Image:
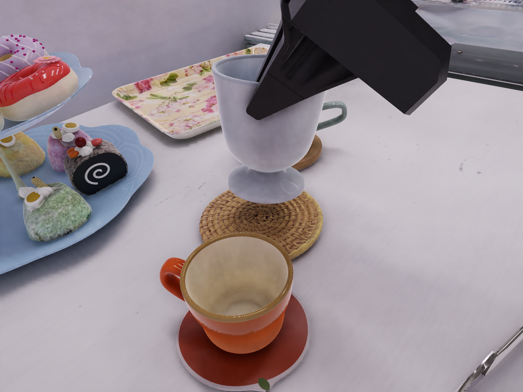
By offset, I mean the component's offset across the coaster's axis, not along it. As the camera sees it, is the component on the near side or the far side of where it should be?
the far side

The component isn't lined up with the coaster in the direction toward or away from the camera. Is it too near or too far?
Too far

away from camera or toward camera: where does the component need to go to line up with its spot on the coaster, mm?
toward camera, 6 mm

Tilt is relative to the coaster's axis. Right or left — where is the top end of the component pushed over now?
It is pushed over to the right.

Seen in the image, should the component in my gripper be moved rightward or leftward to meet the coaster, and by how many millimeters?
Leftward, 7 mm

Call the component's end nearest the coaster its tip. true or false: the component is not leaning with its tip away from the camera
true
